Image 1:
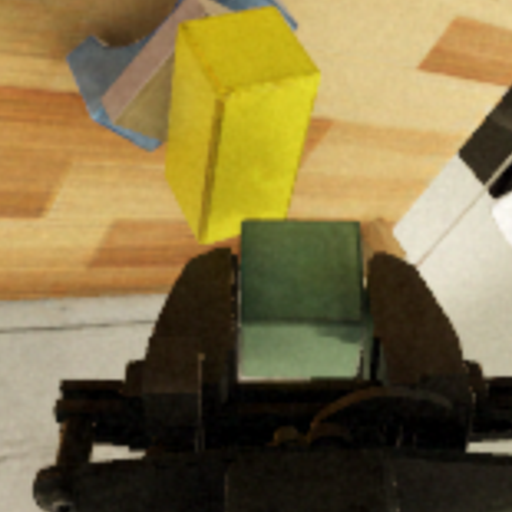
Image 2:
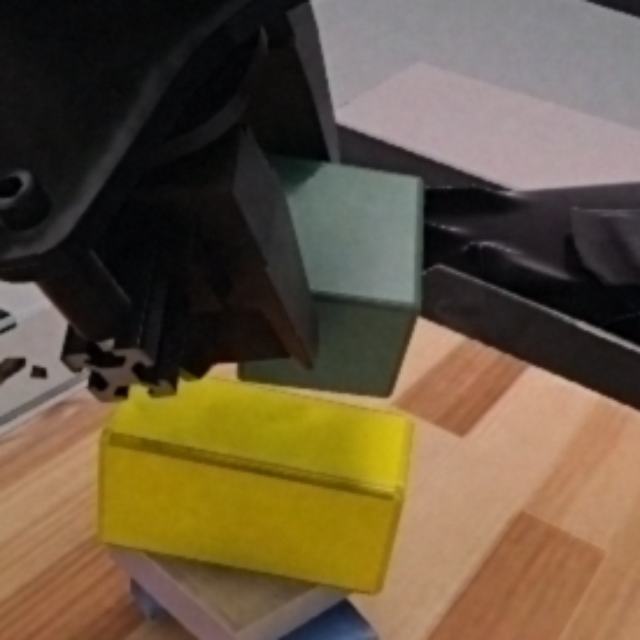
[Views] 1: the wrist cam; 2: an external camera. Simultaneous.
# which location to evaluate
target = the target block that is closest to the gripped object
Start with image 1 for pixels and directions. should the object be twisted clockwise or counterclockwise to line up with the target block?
clockwise
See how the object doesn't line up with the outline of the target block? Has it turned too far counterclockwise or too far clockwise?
counterclockwise
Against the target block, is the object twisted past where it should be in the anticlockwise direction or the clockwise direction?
anticlockwise
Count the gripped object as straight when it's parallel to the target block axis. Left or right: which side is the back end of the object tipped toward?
Left
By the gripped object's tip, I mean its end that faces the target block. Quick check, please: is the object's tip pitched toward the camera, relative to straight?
No
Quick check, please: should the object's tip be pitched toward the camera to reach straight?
Yes
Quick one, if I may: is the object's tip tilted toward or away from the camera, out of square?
Away
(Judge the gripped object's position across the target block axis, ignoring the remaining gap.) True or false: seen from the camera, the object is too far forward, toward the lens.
False
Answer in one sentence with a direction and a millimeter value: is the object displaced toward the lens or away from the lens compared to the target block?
It is displaced 7 mm away from the lens.
